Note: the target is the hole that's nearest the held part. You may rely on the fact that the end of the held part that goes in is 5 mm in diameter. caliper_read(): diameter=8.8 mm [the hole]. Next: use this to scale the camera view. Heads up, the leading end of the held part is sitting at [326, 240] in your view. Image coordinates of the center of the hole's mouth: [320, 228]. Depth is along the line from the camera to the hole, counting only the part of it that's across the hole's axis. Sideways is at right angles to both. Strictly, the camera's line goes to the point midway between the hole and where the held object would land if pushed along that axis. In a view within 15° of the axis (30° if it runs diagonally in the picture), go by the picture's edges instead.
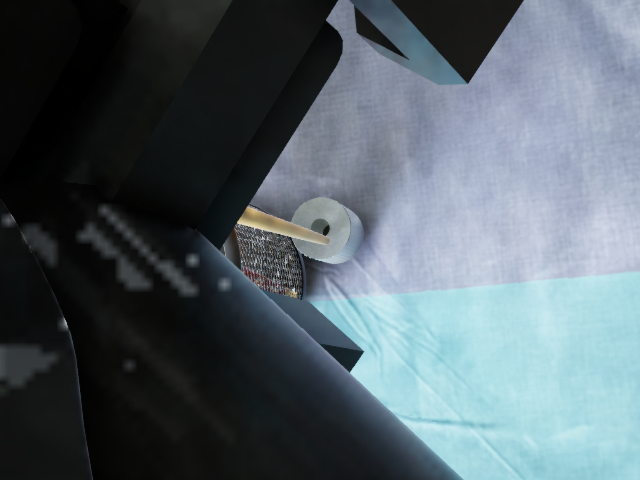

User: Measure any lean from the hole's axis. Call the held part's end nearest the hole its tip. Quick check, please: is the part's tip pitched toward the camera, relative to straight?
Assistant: Yes
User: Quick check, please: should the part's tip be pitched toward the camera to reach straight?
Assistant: No
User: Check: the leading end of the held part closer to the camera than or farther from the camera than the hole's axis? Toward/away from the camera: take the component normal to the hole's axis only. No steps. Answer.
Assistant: closer
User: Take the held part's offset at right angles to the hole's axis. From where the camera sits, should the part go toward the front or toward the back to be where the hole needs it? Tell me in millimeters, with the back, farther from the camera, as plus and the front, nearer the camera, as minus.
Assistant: +6.4 mm
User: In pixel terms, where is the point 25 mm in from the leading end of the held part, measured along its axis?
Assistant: [301, 233]
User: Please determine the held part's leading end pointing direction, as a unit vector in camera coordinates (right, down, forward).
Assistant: [0.43, 0.13, 0.89]
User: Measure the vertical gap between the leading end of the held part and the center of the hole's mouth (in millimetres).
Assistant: 4.9
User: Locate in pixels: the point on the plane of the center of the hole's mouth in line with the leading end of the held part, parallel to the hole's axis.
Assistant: [329, 242]
